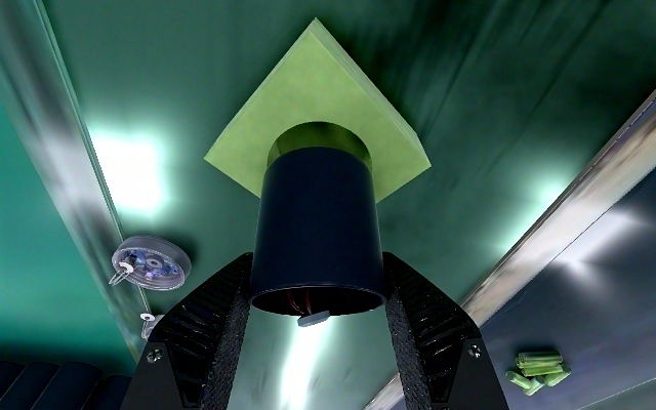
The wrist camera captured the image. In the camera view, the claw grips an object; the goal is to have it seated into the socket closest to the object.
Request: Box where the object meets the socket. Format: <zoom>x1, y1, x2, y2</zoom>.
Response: <zoom>220, 80, 520, 380</zoom>
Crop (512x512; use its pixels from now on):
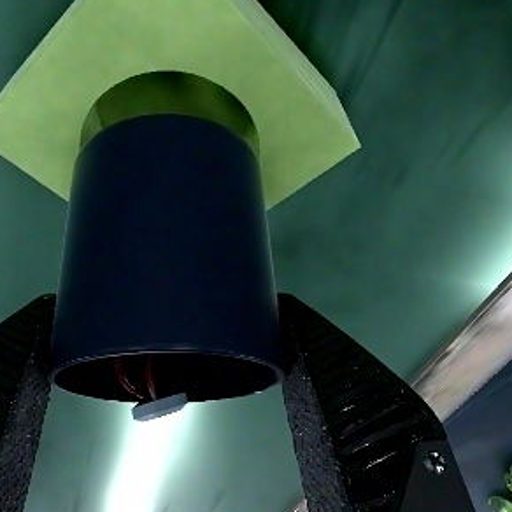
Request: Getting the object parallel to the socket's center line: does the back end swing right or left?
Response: Left
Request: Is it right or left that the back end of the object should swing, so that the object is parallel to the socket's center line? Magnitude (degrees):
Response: Left, 4°
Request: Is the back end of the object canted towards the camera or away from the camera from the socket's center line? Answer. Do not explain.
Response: Away
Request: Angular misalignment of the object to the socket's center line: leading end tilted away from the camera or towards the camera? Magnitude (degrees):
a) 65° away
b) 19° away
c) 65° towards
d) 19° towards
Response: d
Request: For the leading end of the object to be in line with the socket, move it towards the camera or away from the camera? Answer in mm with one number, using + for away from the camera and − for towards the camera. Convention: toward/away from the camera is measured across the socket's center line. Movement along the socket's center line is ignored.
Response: -1
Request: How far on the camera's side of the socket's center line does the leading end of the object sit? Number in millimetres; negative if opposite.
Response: -1
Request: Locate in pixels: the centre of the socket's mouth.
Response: (169, 156)
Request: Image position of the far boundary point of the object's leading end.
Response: (161, 219)
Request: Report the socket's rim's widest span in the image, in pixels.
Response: 181 px
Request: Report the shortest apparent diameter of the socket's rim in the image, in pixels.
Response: 152 px
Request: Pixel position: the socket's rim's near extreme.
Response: (178, 70)
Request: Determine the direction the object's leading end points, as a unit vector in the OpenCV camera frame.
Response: [-0.02, -0.86, 0.52]
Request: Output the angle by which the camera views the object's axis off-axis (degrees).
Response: 54°
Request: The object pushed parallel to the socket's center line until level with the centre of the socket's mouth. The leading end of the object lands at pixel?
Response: (169, 157)
